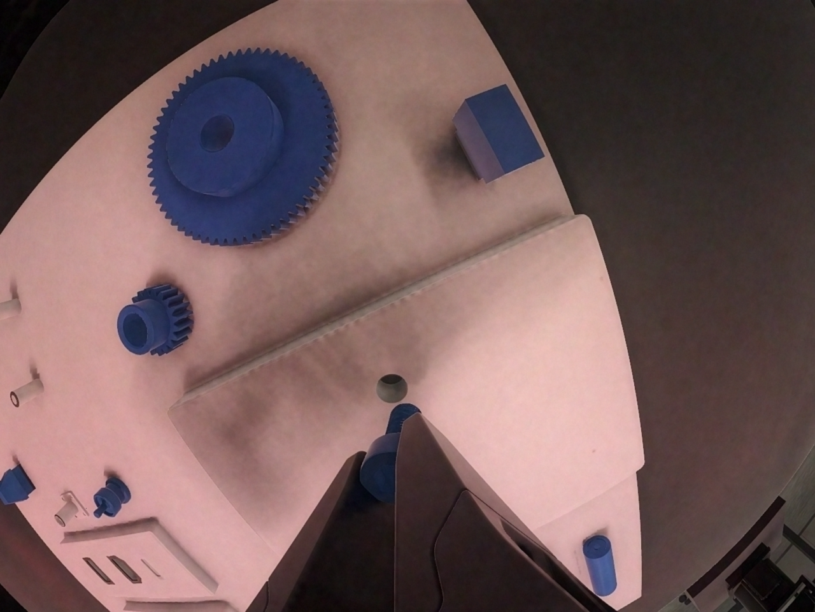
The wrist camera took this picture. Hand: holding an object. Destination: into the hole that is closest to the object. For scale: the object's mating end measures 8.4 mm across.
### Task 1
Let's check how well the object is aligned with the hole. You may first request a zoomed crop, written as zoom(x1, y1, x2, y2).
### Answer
zoom(350, 340, 450, 440)
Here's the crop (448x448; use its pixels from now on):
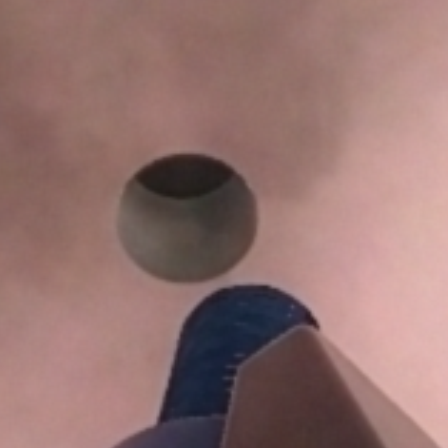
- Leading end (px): (251, 344)
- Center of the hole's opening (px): (187, 220)
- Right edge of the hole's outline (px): (257, 214)
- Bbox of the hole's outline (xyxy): [117, 155, 256, 283]
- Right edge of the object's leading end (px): (324, 341)
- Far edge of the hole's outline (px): (193, 283)
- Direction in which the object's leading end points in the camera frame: [0.08, -0.15, 0.99]
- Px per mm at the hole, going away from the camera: 14.2
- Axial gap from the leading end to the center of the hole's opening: 11.8 mm
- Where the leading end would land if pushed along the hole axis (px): (240, 258)
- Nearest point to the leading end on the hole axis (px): (191, 303)
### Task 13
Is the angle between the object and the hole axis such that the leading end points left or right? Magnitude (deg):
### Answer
Right, 8°
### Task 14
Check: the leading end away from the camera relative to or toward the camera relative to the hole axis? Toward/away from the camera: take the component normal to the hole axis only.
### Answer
Away
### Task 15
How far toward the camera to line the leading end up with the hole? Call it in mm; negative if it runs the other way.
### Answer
3.1
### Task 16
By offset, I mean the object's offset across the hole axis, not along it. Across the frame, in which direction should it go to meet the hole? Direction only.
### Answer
left
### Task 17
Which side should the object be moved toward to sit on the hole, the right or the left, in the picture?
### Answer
left
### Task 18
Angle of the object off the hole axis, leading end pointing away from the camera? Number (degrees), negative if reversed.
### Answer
3
